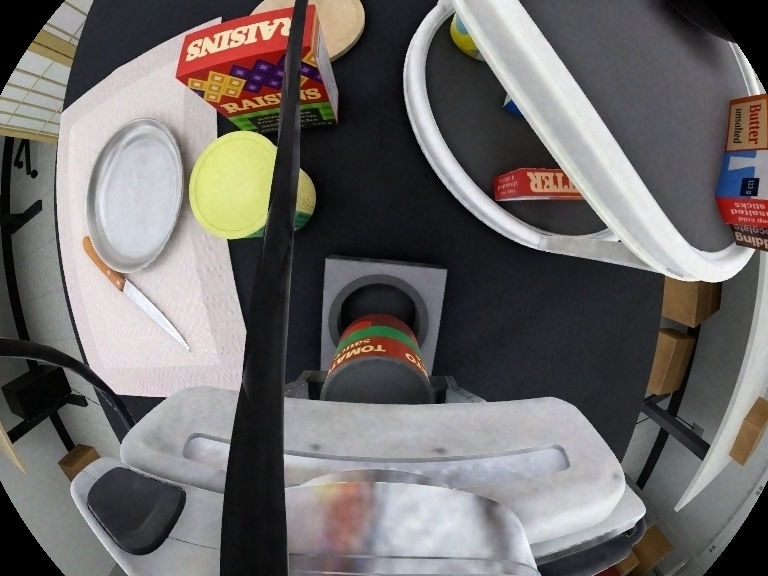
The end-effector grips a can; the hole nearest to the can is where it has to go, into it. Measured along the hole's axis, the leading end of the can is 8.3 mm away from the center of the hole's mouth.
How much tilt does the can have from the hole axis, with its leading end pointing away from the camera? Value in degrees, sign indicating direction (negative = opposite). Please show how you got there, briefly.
If it were straight, the can would be seen about 24° from end-on
It's seen about 23° from end-on
Its tail end leans 24 - 23 = 1° towards the camera, so its leading end points away from the camera
Answer: 1
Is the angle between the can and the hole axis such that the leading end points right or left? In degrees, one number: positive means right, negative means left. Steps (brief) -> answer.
Leading end at [378, 351]
50 mm back along its center line: [377, 382]
If it were straight, that would be at [379, 382]
The difference has a component of 1.8 px left
At about 1.56 px/mm, that's 1.8 / 1.56 = 1.2 mm
Its tail end leans asin(1.2 / 50) = 1° that way, so its leading end points right
Answer: 1
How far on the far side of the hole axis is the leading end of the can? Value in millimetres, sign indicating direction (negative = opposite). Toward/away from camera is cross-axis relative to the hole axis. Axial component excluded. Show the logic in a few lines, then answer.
Leading end at [378, 351], hole at [378, 324]
Gap along the axis ≈ 8.3 mm
Pushed straight in, it lands at [378, 347]
Its miss has a component of 23.4 px away from the camera
Scale that way ≈ 1.15 px/mm
Offset = 23.4 / 1.15 = 20.3 mm
Answer: 20.3
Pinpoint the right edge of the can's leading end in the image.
[417, 350]
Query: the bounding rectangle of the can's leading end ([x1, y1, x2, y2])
[338, 313, 417, 386]
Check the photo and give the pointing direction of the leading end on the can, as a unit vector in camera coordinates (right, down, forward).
[-0.01, -0.19, 0.98]
